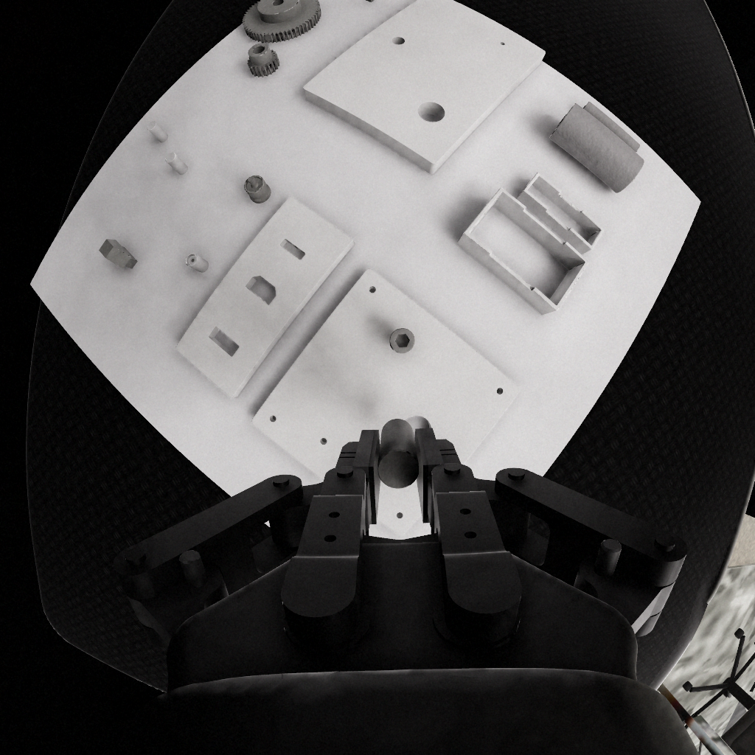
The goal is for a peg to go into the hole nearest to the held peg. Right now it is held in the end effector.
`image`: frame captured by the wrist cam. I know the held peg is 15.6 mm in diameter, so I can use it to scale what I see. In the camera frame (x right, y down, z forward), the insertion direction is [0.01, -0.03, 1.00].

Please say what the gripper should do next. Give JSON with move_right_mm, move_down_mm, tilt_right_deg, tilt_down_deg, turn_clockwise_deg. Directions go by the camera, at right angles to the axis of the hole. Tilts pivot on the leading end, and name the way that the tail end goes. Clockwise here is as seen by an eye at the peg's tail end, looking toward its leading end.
{"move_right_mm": 11.2, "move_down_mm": 2.1, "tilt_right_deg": 2, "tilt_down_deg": -6, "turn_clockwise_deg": 0}
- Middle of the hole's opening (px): (416, 430)
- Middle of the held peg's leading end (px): (397, 433)
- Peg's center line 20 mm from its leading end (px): (397, 446)
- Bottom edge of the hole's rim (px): (415, 446)
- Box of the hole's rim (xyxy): [400, 415, 431, 445]

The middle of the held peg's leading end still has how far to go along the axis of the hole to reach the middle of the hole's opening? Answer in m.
Unclear when looking along the axis: roughly 0.0170 to 0.0390 m. A look from the side would settle it.
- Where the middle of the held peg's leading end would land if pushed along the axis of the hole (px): (395, 427)
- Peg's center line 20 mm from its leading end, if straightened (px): (399, 441)
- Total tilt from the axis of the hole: 6°
